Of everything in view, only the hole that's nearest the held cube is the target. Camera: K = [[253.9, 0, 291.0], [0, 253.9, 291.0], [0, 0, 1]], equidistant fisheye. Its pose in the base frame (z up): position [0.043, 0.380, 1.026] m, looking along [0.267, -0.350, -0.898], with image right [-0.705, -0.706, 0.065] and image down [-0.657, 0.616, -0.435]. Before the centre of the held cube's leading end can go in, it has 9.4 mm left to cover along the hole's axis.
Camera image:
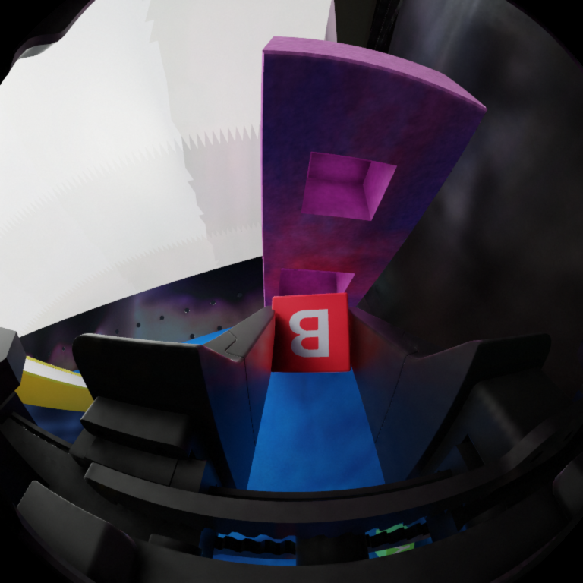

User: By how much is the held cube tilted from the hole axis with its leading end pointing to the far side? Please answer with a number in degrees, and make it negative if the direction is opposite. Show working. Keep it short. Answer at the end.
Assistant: Leading end at [313, 304]
20 mm back along its center line: [314, 349]
If it were straight, that would be at [313, 348]
The difference has a component of 1.4 px to the far side
At about 0.53 px/mm, that's 1.4 / 0.53 = 2.6 mm
Its back end leans asin(2.6 / 20) = 7° that way, so its leading end points to the near side
Final answer: -7
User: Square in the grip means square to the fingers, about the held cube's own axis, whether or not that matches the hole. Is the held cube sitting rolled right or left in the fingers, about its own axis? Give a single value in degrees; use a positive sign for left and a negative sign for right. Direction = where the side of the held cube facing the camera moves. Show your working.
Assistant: Across its leading end, its midline runs from [280, 305] to [347, 302]
Square in the fingers, that would run from [279, 303] to [346, 304]
So it's rolled about 13° left
Final answer: 13
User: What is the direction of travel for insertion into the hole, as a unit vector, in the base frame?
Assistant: [0.69, -0.73, 0.00]
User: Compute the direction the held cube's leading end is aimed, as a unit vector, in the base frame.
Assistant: [0.70, -0.70, 0.13]
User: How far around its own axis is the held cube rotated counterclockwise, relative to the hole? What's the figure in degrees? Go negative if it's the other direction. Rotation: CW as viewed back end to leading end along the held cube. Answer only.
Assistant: 16
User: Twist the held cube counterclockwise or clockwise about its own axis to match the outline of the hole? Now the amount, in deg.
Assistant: 16 degrees clockwise
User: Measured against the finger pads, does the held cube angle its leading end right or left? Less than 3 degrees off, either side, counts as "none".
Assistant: none
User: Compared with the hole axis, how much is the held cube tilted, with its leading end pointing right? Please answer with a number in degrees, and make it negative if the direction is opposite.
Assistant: 0
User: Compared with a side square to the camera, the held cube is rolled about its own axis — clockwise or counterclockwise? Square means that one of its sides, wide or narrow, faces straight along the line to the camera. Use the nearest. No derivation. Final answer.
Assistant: Counterclockwise
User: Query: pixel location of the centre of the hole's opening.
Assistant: [313, 287]
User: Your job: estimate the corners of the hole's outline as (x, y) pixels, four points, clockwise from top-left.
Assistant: [280, 268], [355, 273], [337, 302], [278, 299]
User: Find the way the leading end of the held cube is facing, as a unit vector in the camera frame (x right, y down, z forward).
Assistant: [0.01, -0.95, 0.32]
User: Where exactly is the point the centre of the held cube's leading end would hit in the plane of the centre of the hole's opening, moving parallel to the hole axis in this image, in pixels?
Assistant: [313, 285]
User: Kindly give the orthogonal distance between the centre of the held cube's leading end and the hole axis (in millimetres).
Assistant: 2.4
